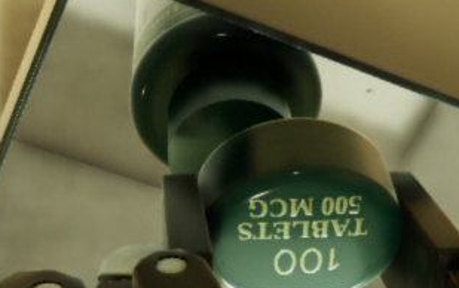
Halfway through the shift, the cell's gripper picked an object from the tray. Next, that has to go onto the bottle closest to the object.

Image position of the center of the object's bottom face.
(291, 187)
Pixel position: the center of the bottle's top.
(233, 155)
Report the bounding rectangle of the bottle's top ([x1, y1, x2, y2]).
[168, 98, 299, 208]
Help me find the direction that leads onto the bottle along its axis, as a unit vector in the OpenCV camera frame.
[-0.04, -0.47, 0.88]
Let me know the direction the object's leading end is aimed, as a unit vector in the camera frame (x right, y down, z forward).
[-0.02, -0.61, 0.79]
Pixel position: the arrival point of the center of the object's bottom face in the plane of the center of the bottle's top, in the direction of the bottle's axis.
(277, 126)
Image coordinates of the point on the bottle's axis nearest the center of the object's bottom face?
(242, 219)
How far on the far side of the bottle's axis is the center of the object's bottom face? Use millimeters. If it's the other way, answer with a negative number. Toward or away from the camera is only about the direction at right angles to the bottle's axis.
-6
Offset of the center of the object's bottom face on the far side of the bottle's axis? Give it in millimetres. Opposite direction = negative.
-6
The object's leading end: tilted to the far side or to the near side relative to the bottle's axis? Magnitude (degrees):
near side, 9 deg
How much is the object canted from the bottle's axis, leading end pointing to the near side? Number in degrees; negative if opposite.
9
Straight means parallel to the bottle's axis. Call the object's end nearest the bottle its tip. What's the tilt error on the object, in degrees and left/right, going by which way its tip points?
3° right
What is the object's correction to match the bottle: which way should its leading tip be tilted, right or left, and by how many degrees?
Left, 3 degrees
